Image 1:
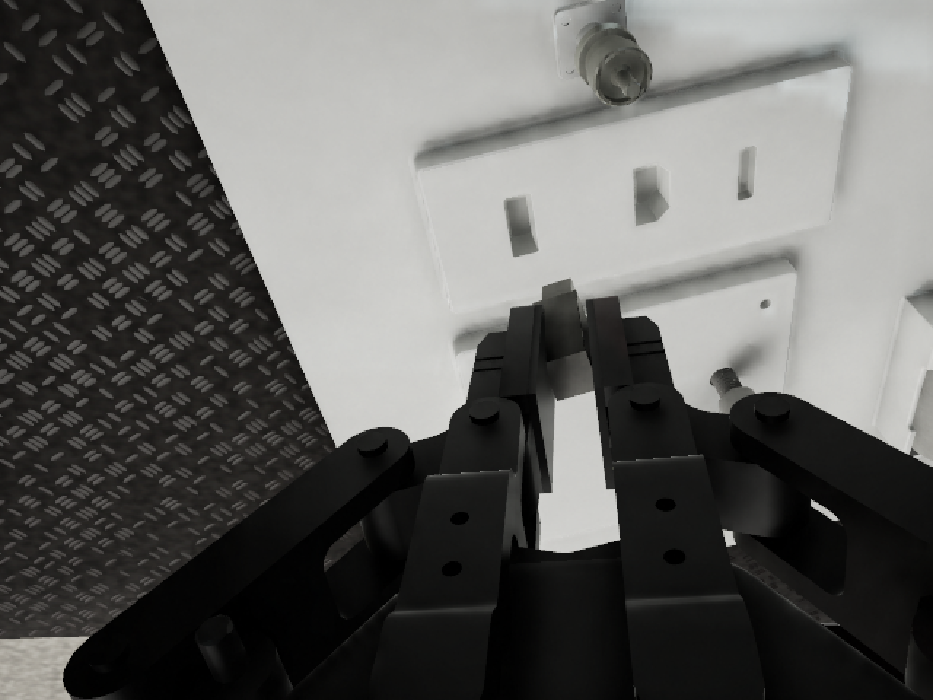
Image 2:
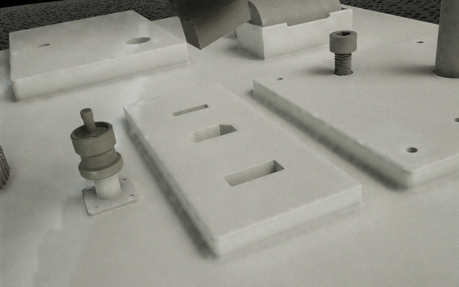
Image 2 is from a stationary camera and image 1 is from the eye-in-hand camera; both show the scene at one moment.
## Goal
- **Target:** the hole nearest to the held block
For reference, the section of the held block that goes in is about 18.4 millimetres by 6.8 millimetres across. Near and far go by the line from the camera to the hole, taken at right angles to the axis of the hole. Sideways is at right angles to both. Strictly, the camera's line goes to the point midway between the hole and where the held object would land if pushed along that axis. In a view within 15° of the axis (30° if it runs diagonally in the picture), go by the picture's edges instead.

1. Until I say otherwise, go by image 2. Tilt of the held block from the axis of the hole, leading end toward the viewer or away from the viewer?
away
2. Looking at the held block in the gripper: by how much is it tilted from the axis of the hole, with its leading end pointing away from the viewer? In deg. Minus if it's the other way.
16
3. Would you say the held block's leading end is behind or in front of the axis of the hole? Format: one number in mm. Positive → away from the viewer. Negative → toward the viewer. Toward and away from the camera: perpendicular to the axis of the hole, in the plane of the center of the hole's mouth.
0
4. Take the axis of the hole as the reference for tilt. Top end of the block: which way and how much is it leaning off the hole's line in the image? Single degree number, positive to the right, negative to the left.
-6°
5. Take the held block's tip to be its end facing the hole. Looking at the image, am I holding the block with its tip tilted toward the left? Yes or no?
No
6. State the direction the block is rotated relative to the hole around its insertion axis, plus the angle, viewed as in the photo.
counterclockwise, 12°
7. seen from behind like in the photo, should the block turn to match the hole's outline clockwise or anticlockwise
clockwise
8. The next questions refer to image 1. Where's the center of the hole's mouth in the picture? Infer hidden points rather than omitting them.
(521, 226)
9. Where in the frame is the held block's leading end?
(569, 315)
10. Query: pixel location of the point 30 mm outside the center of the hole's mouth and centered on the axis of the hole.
(546, 290)
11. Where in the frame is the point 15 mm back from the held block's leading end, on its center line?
(570, 349)
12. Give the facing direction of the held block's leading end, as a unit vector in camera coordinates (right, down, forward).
[0.10, -0.52, 0.85]
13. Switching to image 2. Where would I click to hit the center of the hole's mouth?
(253, 172)
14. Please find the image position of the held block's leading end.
(219, 30)
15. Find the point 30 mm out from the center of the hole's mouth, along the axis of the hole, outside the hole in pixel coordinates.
(245, 87)
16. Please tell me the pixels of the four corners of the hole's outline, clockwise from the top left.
(222, 176), (273, 159), (285, 168), (231, 186)
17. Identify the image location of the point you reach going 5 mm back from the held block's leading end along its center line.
(215, 14)
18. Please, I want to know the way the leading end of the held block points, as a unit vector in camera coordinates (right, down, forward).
[0.20, 0.70, 0.68]
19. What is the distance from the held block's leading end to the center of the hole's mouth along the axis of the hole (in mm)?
48
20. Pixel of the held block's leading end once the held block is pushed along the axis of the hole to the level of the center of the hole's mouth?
(236, 174)
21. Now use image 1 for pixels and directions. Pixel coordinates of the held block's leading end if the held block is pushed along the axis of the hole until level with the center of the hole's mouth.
(526, 208)
